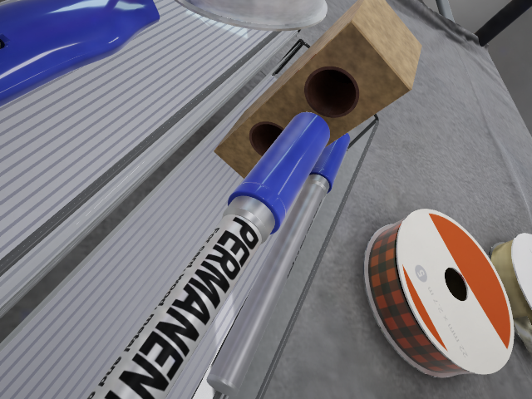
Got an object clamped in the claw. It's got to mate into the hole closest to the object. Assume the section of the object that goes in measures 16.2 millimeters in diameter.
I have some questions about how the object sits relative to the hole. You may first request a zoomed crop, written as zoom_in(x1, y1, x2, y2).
zoom_in(190, 50, 410, 270)
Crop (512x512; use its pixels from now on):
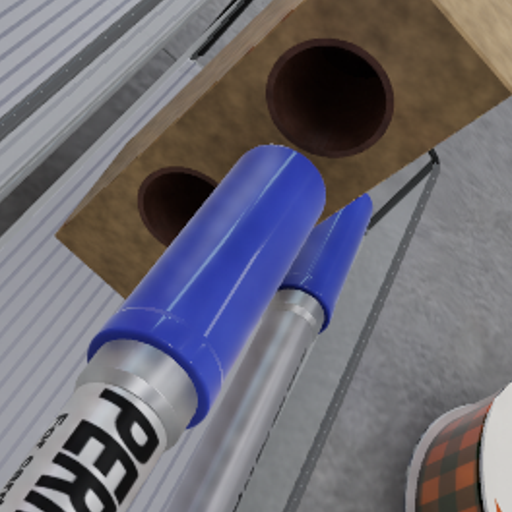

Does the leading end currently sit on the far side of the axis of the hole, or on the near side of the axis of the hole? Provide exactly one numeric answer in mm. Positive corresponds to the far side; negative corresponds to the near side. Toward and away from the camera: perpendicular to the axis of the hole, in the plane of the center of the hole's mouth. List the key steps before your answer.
Leading end at [280, 187], hole at [328, 100]
Gap along the axis ≈ 17.9 mm
Pushed straight in, it lands at [309, 130]
Its miss has a component of 34.5 px to the far side
Scale that way ≈ 5.22 px/mm
Offset = 34.5 / 5.22 = 6.6 mm
Final answer: 6.6

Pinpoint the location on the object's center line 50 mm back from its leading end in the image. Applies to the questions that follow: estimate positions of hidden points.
[134, 398]

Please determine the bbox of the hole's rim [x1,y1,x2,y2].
[273, 45, 386, 151]

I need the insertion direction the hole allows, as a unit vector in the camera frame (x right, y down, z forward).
[0.37, -0.67, 0.65]

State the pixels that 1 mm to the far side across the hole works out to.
5.4

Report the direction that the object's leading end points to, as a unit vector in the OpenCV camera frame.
[0.43, -0.64, 0.64]

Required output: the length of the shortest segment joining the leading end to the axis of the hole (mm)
6.6 mm
